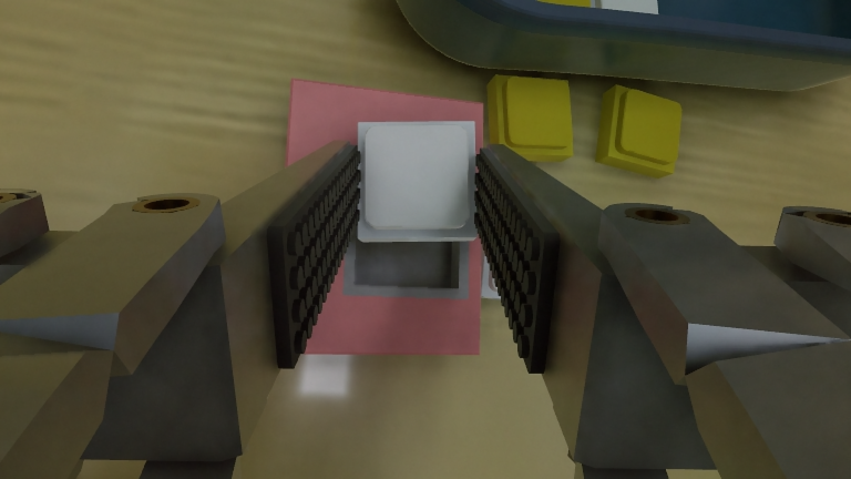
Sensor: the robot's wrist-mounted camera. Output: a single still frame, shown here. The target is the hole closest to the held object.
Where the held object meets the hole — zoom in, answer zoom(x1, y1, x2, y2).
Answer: zoom(230, 60, 540, 370)
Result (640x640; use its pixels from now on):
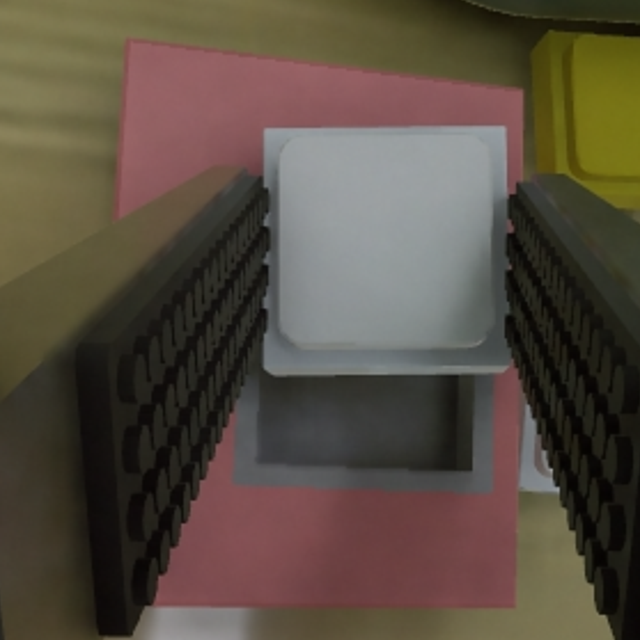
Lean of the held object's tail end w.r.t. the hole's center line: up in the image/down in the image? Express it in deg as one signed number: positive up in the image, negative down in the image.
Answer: -1
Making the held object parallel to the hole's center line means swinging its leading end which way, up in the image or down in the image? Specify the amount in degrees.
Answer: Down, 1 degree
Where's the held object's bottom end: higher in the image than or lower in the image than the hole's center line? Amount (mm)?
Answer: Higher, 11.7 mm
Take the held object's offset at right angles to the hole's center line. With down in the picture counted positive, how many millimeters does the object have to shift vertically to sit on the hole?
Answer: 11.7 mm
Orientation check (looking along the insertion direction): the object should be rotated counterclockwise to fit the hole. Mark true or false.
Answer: False
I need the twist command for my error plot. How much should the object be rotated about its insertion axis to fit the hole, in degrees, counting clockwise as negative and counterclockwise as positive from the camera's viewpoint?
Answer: -3°
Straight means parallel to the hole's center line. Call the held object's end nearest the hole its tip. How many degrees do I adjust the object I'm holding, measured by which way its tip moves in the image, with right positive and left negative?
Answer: -13°
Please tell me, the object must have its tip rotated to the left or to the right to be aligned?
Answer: To the left.
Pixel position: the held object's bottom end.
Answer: (386, 261)
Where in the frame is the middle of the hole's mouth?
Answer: (370, 358)
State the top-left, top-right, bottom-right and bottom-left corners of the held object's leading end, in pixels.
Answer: (271, 150), (498, 148), (503, 373), (271, 376)
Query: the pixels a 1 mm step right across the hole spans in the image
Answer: 6.6
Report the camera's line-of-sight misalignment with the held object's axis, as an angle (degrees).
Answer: 12 degrees
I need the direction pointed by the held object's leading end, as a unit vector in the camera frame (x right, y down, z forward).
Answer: [-0.01, 0.10, 0.99]
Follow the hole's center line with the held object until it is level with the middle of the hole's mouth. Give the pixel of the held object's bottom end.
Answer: (366, 281)
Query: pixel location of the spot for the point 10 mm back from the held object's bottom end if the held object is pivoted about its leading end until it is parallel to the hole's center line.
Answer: (404, 243)
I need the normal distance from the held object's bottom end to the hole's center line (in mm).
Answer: 11.7 mm
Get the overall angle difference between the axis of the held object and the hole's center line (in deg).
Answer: 13 degrees
